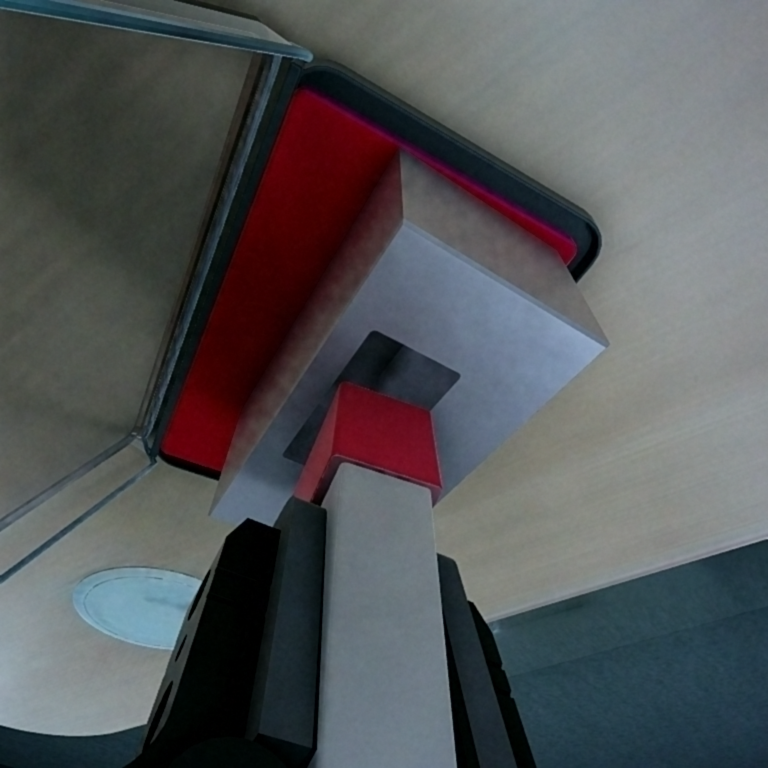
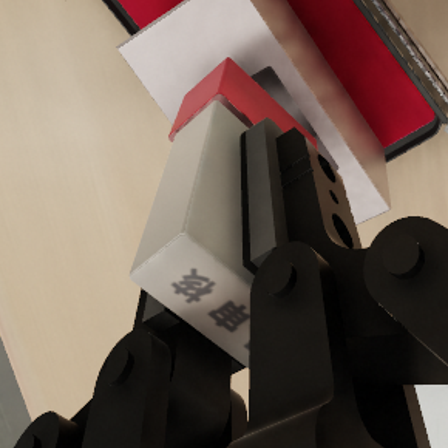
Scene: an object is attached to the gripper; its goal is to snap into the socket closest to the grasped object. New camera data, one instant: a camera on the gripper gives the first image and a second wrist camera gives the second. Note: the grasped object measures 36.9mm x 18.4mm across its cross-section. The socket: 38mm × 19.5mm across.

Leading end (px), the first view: (352,467)
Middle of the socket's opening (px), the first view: (365,418)
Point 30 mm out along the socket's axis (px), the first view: (359,551)
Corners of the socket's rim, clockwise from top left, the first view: (372,328), (463,375), (360,487), (280,456)
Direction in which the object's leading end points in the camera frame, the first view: [-0.01, -0.50, 0.87]
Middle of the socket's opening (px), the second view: (278,132)
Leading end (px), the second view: (251,118)
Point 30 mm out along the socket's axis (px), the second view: (260,189)
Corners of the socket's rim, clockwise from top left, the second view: (216,96), (270,64), (340,169), (286,195)
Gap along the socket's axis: 5 mm
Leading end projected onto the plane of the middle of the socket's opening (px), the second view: (254,111)
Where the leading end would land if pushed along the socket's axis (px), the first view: (354,450)
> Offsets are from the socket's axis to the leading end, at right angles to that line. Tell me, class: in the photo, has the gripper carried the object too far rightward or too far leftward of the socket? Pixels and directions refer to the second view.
It has carried it too far leftward.
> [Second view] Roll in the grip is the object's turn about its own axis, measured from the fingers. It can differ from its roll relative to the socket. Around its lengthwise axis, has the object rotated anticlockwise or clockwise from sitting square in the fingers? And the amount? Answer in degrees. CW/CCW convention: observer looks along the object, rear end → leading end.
Anticlockwise, 6.7°
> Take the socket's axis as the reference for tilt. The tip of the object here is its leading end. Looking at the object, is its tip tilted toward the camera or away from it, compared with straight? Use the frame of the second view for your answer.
toward
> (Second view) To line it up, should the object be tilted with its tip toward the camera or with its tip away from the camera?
Tilt it 1.7° with its tip away from the camera.
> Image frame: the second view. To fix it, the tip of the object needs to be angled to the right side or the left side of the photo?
It needs to be angled to the right side.
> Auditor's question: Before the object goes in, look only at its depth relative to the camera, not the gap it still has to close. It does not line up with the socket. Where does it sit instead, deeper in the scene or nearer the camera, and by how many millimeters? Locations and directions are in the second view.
Nearer the camera, 3 mm
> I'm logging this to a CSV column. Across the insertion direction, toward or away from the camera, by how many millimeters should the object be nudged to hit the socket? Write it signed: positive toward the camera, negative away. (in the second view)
-3
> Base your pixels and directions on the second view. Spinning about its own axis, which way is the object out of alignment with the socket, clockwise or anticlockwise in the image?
It's out anticlockwise.
